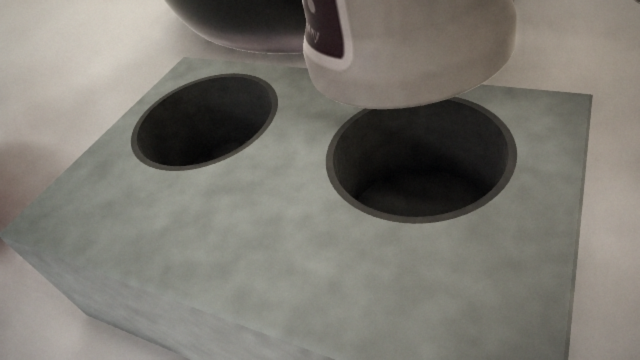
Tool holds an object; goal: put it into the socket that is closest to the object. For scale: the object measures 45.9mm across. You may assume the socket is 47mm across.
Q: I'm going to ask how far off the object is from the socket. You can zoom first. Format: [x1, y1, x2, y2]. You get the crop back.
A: [230, 0, 560, 330]
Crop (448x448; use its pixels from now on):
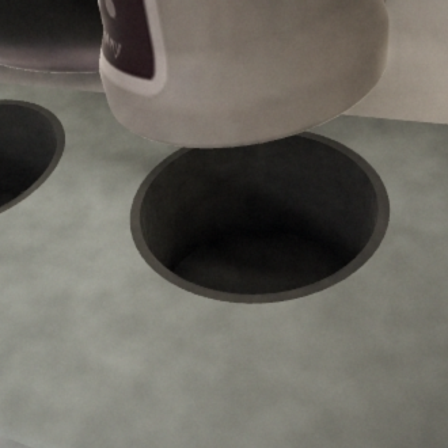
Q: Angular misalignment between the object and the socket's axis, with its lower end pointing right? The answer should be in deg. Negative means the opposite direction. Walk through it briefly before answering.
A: Lower end at [241, 74]
10 mm back along its center line: [234, 16]
If it were straight, that would be at [238, 18]
The difference has a component of 3.9 px left
At about 6.5 px/mm, that's 3.9 / 6.5 = 0.6 mm
Its tail end leans asin(0.6 / 10) = 3° that way, so its lower end points right
Answer: 3
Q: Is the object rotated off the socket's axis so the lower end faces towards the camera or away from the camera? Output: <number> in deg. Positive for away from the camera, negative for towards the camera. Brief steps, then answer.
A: Lower end at [241, 74]
10 mm back along its center line: [234, 16]
If it were straight, that would be at [238, 18]
The difference has a component of 2.4 px away from the camera
At about 3.05 px/mm, that's 2.4 / 3.05 = 0.8 mm
Its tail end leans asin(0.8 / 10) = 5° that way, so its lower end points towards the camera
Answer: -5
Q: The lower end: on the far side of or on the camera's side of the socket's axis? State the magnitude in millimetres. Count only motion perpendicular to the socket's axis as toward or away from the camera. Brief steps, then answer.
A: Lower end at [241, 74], socket at [254, 203]
Gap along the axis ≈ 30.0 mm
Pushed straight in, it lands at [247, 204]
Its miss has a component of 0.6 px towards the camera
Scale that way ≈ 3.39 px/mm
Offset = 0.6 / 3.39 = 0.2 mm
Answer: 0.2 mm to the camera's side
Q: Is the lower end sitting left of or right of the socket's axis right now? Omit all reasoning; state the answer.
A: Left
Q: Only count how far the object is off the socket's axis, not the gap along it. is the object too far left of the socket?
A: yes
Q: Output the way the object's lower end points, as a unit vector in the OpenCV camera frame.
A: [0.23, 0.74, 0.64]
